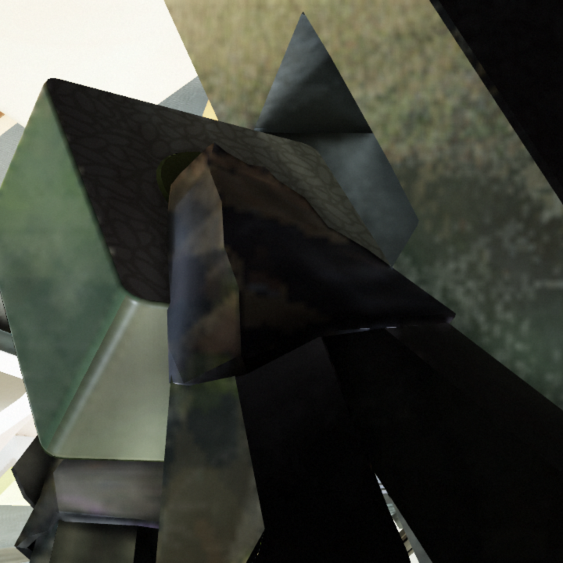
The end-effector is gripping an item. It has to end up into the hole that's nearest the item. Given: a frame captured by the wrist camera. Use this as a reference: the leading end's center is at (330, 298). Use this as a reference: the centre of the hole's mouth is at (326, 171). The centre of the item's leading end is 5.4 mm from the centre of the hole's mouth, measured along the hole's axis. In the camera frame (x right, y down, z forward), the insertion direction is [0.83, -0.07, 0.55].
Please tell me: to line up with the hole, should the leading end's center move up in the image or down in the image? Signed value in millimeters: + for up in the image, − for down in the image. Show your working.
Leading end at (330, 298), hole at (326, 171)
Gap along the axis ≈ 5.4 mm
Pushed straight in, it lands at (366, 295)
Its miss has a component of 125.8 px down in the image
Scale that way ≈ 7.62 px/mm
Offset = 125.8 / 7.62 = 16.5 mm
Answer: +16.5
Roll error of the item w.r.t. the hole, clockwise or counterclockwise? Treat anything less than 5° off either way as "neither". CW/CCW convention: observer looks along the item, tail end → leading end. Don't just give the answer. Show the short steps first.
Across its leading end, its midline runs from (292, 358) to (371, 233)
Matched to the hole, that would run from (288, 348) to (376, 243)
So it's rolled about 9° counterclockwise
Answer: Counterclockwise
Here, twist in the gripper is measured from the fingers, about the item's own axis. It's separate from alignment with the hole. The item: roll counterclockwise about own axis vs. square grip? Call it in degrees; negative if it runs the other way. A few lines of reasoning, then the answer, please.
Across its leading end, its midline runs from (292, 358) to (371, 233)
Square in the fingers, that would run from (288, 347) to (377, 244)
So it's rolled about 10° counterclockwise
Answer: +10
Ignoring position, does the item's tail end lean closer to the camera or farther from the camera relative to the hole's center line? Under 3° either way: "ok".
Closer
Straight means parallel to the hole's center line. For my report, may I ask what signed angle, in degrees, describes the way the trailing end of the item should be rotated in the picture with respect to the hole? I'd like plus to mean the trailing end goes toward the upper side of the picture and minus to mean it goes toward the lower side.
-12°
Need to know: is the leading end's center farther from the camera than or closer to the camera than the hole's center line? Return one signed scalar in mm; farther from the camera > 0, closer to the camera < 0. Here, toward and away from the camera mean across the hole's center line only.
-8.7
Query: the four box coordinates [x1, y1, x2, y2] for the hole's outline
[252, 8, 421, 338]
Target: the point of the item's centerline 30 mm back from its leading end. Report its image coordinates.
(107, 263)
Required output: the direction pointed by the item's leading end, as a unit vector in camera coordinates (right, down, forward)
[0.77, 0.13, 0.63]
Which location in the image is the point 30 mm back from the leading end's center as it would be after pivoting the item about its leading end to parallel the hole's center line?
(95, 319)
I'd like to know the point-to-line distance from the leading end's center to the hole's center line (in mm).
18.7 mm
